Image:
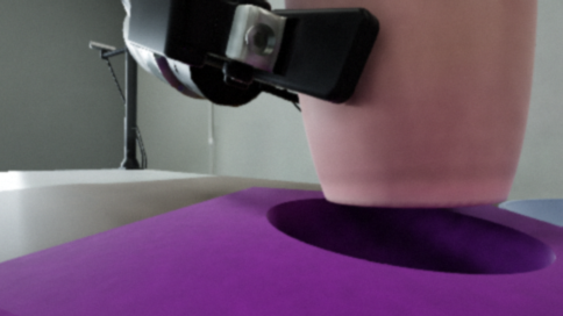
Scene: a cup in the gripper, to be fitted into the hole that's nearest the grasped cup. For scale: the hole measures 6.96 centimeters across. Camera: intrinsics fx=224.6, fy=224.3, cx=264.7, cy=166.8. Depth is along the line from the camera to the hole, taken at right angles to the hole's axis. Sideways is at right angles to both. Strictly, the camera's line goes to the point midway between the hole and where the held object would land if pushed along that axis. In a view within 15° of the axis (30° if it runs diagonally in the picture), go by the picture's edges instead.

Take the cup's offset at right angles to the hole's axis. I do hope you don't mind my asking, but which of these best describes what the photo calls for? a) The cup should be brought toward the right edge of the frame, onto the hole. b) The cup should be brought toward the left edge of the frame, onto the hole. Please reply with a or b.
b
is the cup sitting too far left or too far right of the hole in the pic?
too far right
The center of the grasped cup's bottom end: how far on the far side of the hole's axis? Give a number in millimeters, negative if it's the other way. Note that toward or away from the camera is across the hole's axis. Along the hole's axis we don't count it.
16.7
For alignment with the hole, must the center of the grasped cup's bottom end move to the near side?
yes
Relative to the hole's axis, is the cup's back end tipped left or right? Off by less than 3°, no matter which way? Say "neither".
left
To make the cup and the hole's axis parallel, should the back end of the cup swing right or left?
right
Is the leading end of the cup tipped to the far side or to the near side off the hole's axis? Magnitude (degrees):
near side, 2.9°
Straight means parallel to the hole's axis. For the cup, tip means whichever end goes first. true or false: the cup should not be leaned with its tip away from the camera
false
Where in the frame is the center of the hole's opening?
(376, 217)
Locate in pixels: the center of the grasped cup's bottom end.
(401, 198)
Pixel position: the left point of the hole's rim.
(277, 204)
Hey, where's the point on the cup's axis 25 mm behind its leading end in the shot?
(395, 131)
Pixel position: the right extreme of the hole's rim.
(536, 238)
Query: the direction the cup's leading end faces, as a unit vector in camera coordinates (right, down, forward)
[0.05, 1.00, -0.06]
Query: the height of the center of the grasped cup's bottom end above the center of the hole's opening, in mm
4.3 mm
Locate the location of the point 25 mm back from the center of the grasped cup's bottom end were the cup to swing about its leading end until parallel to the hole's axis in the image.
(404, 130)
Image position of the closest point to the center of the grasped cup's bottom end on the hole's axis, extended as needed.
(376, 204)
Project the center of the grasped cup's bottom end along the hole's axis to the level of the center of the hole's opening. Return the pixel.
(400, 210)
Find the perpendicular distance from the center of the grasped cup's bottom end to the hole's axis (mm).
18.1 mm
